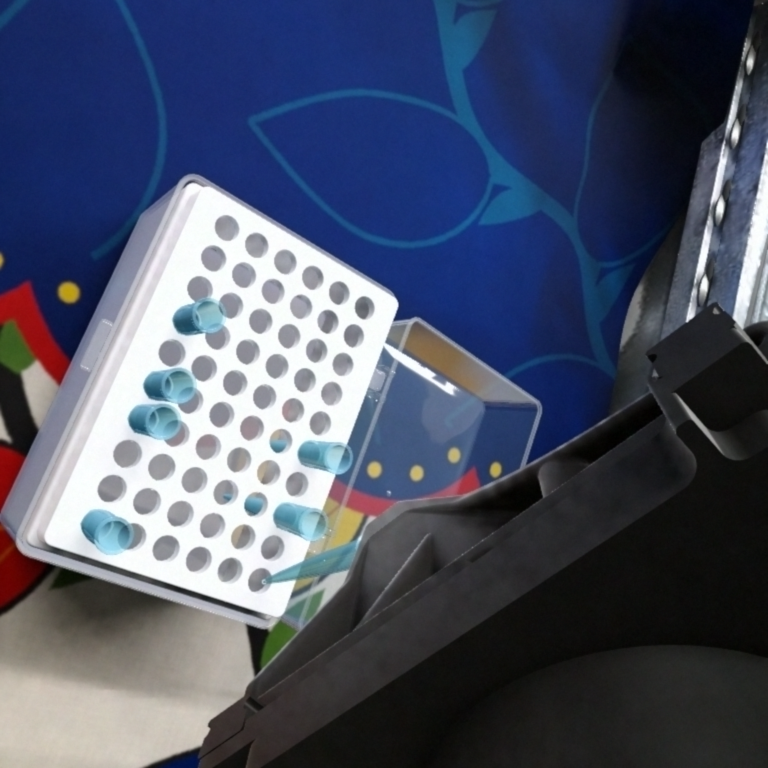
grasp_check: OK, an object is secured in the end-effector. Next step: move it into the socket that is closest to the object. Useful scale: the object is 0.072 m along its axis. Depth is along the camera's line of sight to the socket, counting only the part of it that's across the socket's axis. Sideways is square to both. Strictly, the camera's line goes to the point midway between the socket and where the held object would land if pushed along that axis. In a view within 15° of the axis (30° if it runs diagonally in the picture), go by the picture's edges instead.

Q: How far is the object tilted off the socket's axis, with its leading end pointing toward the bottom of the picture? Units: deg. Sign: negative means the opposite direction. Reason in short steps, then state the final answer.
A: Leading end at (264, 581)
30 mm back along its center line: (320, 565)
If it were straight, that would be at (309, 602)
The difference has a component of 38.8 px toward the top of the picture
At about 3.77 px/mm, that's 38.8 / 3.77 = 10.3 mm
Its rear end leans asin(10.3 / 30) = 20° that way, so its leading end points toward the bottom of the picture
Final answer: 20
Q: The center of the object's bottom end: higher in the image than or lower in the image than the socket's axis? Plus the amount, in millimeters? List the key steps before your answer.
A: Leading end at (264, 581), socket at (260, 581)
Gap along the axis ≈ 2.9 mm
Pushed straight in, it lands at (260, 580)
Its miss has a component of 1.3 px toward the top of the picture
Scale that way ≈ 3.4 px/mm
Offset = 1.3 / 3.4 = 0.4 mm
Final answer: higher, 0.4 mm
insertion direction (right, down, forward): [-0.54, 0.02, 0.84]
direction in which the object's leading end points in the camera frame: [-0.62, 0.33, 0.71]
